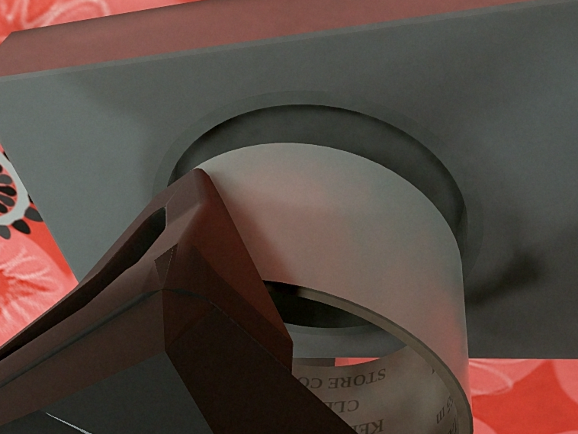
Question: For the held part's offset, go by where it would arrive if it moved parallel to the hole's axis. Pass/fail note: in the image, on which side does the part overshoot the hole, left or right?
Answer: Left
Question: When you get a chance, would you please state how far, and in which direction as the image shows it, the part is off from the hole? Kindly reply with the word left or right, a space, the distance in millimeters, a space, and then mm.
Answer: left 1.1 mm
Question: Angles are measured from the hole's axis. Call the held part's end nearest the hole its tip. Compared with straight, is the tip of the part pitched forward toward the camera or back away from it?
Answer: The tip is pitched back away from the camera.
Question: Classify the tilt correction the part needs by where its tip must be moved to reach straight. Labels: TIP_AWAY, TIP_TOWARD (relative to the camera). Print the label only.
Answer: TIP_TOWARD
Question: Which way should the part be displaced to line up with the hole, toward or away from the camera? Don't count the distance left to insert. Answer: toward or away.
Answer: away
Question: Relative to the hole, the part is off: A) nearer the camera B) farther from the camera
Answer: A
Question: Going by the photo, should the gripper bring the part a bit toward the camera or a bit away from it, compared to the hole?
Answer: A bit away from the camera, 1.3 mm.
